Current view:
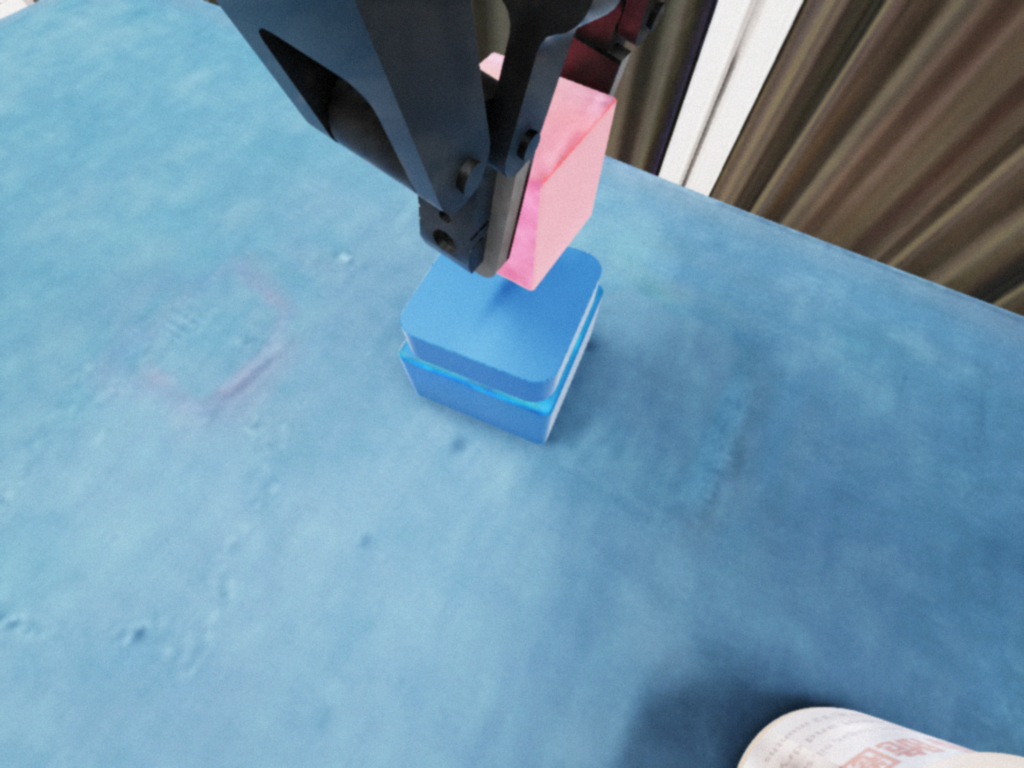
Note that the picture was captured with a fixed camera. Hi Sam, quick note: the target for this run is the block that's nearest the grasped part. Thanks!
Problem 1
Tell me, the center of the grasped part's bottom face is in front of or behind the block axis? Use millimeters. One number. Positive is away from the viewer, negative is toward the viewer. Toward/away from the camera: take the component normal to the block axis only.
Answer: -1.2

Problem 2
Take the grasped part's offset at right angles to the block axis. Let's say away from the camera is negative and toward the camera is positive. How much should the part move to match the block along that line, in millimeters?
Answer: -1.2 mm

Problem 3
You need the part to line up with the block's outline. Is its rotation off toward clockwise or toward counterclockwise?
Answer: It's off toward clockwise.

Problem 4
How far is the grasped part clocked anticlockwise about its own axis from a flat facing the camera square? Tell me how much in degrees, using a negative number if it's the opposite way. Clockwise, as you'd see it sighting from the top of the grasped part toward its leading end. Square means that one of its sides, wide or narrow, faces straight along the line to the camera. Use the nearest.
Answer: -31

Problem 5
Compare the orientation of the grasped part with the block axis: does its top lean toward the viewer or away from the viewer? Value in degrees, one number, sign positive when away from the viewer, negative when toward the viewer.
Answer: 1

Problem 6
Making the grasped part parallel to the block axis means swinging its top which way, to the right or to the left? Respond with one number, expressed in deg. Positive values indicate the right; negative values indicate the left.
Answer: -1

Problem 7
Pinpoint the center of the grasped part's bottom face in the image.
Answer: [512, 228]

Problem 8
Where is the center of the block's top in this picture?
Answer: [503, 291]

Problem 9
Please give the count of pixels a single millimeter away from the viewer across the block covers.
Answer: 2.2

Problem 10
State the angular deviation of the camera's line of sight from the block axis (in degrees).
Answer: 37

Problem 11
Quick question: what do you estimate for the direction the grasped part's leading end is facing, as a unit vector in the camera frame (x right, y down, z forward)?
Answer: [-0.02, 0.45, 0.89]

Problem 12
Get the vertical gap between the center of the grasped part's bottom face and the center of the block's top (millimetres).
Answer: 32.2

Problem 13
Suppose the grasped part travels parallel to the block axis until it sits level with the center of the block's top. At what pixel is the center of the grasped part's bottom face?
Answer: [512, 294]
